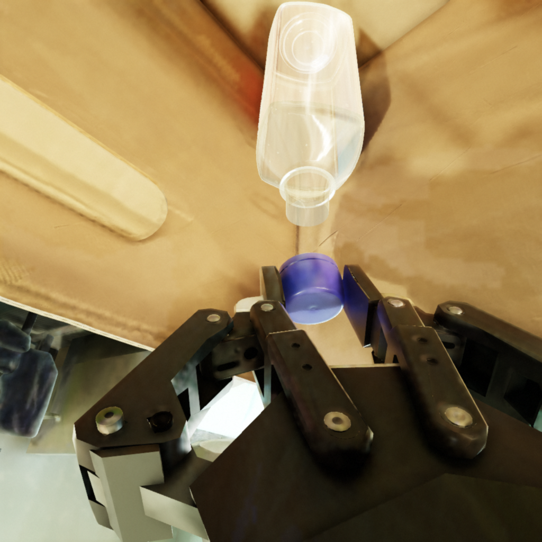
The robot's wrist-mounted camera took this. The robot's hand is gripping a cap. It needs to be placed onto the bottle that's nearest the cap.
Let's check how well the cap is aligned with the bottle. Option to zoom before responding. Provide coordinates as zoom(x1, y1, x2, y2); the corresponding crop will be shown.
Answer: zoom(210, 150, 420, 360)
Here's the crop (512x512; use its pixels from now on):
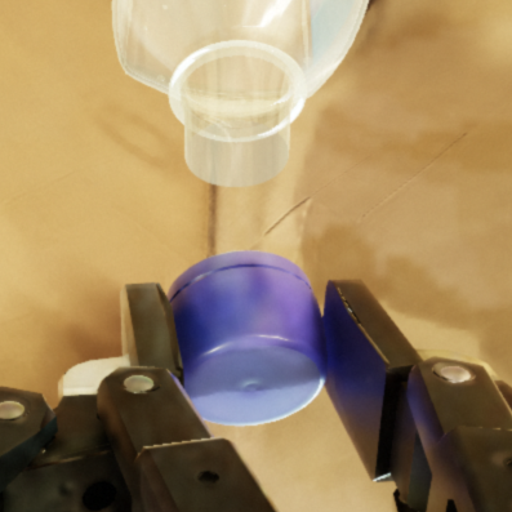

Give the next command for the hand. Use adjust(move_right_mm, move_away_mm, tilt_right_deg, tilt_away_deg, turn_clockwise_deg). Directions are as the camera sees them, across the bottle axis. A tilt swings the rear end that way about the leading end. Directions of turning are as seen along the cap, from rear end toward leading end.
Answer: adjust(-0.3, -0.7, -7, 9, 0)

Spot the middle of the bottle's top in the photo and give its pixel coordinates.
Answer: x=236, y=156

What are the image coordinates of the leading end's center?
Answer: x=237, y=299

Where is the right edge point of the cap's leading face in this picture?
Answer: x=311, y=292

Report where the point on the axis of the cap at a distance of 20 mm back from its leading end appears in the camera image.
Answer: x=250, y=380

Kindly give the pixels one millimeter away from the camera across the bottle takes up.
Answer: 3.0

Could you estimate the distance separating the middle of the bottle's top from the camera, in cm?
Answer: 20.2 cm

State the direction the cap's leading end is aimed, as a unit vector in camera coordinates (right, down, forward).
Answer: [-0.06, -0.75, 0.66]

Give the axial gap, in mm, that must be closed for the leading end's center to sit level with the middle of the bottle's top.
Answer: 36.9 mm

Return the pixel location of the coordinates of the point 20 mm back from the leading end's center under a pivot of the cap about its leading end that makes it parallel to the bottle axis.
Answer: x=236, y=389

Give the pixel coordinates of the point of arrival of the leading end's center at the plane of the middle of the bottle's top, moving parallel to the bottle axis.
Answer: x=237, y=158

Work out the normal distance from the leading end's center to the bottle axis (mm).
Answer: 0.8 mm
